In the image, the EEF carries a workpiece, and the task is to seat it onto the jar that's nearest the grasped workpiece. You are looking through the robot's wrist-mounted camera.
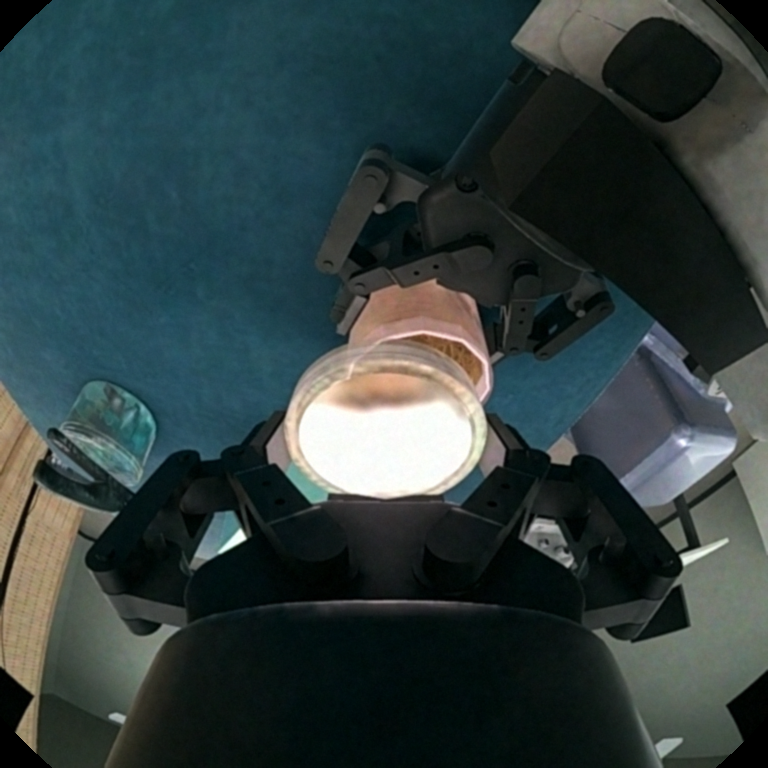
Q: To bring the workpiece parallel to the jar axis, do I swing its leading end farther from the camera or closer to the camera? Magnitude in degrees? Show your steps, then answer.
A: If it were straight, the workpiece would be seen about 53° from end-on
It's seen about 42° from end-on
Its tail end leans 53 - 42 = 11° closer to the camera, so its leading end points farther from the camera
=> 11° closer
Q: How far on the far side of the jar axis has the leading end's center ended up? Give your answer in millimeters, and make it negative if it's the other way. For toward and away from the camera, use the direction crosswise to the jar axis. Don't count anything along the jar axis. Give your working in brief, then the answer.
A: Leading end at (385, 422), jar at (416, 389)
Gap along the axis ≈ 29.2 mm
Pushed straight on, it lands at (385, 375)
Its miss has a component of 15.4 px closer to the camera
Scale that way ≈ 1.36 px/mm
Offset = 15.4 / 1.36 = 11.3 mm
=> -11.3
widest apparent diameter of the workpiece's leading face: 188 px
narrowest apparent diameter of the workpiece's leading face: 144 px
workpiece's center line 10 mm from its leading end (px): (385, 438)
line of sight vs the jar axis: 48°
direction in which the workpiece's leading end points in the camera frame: [0.01, -0.58, 0.81]
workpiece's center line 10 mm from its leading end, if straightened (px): (385, 441)
